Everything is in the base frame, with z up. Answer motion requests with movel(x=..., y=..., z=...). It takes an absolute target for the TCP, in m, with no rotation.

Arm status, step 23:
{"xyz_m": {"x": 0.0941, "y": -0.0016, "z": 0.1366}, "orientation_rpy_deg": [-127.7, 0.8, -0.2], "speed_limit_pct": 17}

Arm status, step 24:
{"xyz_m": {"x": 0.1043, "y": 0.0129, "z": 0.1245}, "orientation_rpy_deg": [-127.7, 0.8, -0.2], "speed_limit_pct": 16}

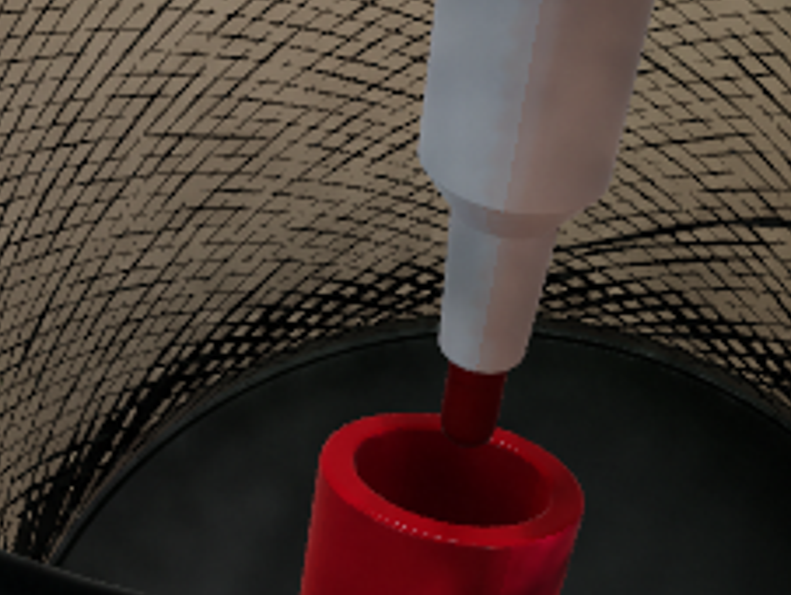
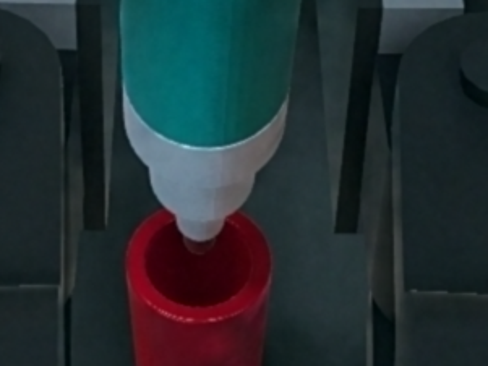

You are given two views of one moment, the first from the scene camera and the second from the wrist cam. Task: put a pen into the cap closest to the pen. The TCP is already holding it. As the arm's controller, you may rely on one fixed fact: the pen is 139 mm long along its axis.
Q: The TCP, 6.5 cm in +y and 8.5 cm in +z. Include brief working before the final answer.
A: Now at {"x": 0.1043, "y": 0.0129, "z": 0.1245}
Move by {"x": 0.0000, "y": 0.0650, "z": 0.0850}
x: 0.1043 + 0.0000 = 0.1043
y: 0.0129 + 0.0650 = 0.0779
z: 0.1245 + 0.0850 = 0.2095
Final answer: movel(x=0.1043, y=0.0779, z=0.2095)
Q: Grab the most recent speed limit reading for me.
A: 16%
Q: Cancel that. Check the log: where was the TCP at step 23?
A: {"x": 0.0941, "y": -0.0016, "z": 0.1366}
